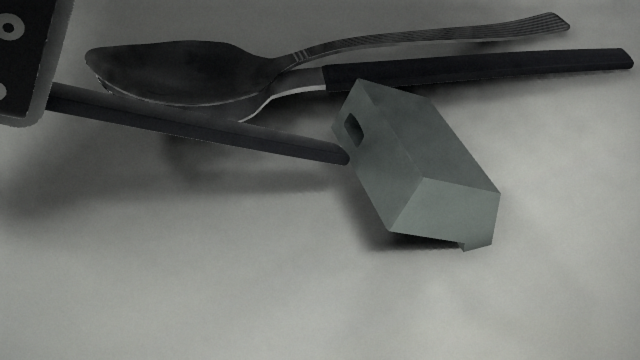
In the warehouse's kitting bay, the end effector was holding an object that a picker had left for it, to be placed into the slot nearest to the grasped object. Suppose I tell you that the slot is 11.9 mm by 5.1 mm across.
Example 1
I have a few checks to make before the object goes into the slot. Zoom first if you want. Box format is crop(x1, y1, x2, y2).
crop(250, 70, 400, 220)
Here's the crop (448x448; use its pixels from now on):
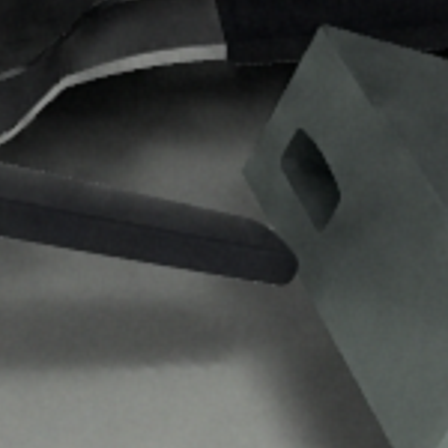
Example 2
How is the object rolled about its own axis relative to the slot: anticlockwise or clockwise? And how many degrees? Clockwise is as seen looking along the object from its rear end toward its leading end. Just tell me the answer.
Anticlockwise, 14°
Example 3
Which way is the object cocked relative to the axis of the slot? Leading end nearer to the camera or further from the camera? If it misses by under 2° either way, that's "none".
none
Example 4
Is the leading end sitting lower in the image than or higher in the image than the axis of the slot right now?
Lower
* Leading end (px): (280, 253)
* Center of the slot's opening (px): (310, 177)
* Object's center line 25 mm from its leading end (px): (43, 203)
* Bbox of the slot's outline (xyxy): [280, 129, 340, 230]
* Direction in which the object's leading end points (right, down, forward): [0.85, 0.16, 0.50]
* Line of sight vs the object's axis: 59°
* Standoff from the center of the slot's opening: 0.9 mm
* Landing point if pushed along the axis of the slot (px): (288, 255)
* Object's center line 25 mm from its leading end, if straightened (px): (43, 202)
